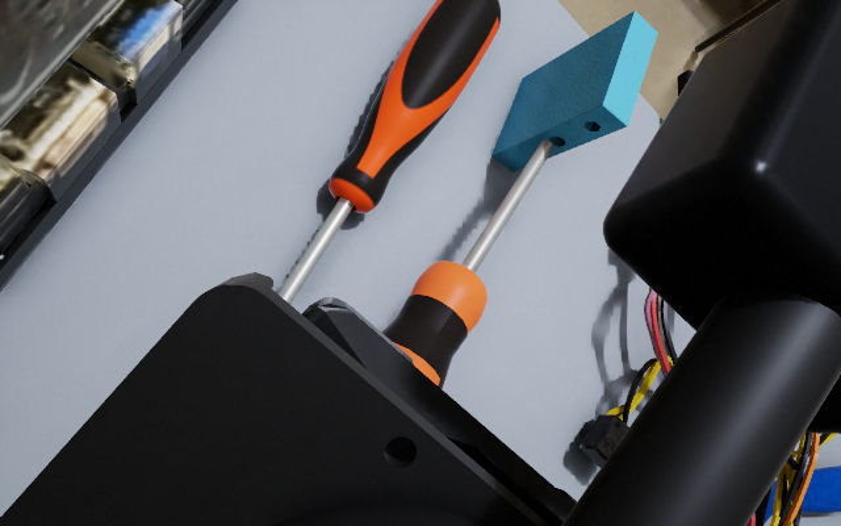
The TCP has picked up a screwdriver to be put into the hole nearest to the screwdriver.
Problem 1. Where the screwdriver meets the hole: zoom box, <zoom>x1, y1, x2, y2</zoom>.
<zoom>480, 110, 620, 250</zoom>
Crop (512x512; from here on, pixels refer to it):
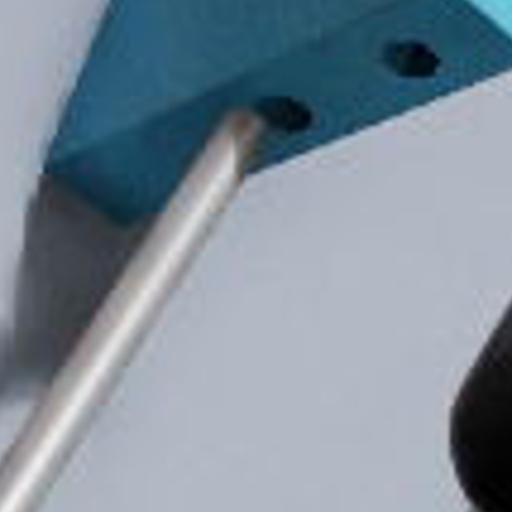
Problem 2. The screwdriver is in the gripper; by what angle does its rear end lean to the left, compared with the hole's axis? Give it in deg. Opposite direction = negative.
+9
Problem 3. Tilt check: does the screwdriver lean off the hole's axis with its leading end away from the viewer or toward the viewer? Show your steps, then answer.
If it were straight, the screwdriver would be seen about 56° from end-on
It's seen about 43° from end-on
Its rear end leans 56 - 43 = 13° toward the viewer, so its leading end points away from the viewer
Final answer: Away
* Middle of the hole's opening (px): [282, 114]
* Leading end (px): [246, 128]
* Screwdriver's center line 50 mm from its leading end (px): [51, 435]
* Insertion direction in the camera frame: [0.37, -0.87, 0.34]
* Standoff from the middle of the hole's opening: 2.9 mm
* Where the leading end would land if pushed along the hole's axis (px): [254, 107]
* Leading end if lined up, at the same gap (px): [275, 136]
